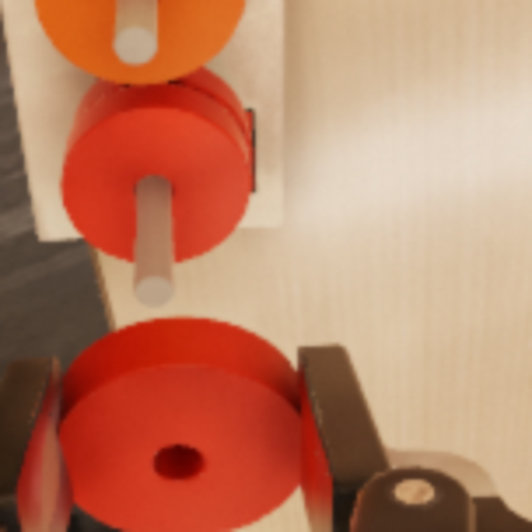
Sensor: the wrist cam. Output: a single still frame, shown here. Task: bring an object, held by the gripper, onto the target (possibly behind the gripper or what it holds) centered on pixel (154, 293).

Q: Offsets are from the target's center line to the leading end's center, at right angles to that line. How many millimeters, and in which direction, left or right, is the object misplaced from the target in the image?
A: 3.6 mm, right
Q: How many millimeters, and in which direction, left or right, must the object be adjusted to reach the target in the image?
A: 3.6 mm, left
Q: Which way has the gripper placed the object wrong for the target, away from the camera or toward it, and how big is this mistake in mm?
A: Toward the camera, 1.6 mm.
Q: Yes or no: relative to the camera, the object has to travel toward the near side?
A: No
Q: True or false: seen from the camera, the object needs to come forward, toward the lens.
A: False
